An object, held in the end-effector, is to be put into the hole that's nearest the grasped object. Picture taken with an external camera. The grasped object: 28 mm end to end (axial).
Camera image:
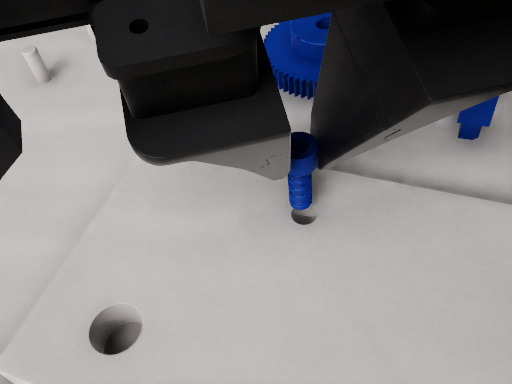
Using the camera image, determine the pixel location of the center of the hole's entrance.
[304, 213]

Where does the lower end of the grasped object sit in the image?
[300, 201]

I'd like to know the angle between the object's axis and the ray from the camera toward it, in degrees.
39

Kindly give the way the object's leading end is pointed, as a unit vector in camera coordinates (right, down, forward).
[0.09, 0.64, 0.77]

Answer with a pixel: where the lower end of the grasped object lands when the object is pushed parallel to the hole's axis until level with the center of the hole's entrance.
[300, 204]

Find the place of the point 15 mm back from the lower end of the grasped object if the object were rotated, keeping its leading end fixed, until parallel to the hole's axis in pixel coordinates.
[298, 173]

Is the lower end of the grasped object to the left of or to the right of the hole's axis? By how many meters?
0.0010 m left

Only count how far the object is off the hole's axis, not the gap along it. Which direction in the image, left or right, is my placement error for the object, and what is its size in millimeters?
Left, 1.0 mm

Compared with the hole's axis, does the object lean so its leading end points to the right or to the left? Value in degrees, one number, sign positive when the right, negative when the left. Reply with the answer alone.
-1

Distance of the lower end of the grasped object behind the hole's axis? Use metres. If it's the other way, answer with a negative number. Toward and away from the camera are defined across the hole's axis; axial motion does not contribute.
0.0043

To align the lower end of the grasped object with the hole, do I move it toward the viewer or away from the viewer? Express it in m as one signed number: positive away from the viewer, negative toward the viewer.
-0.0043
